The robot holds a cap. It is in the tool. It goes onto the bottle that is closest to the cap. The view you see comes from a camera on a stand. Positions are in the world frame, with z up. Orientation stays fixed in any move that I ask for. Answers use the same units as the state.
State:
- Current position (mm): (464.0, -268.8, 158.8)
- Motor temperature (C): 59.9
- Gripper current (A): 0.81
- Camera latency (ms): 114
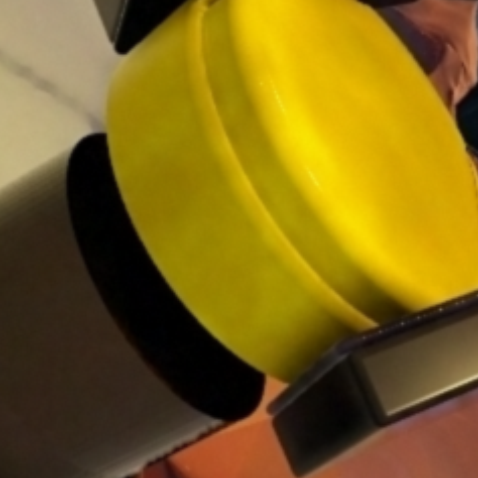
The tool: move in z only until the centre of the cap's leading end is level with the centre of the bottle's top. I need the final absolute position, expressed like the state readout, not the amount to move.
(464.0, -268.8, 148.3)
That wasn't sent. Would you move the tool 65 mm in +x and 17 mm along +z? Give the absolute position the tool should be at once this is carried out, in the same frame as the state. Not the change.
(529.0, -268.8, 175.8)
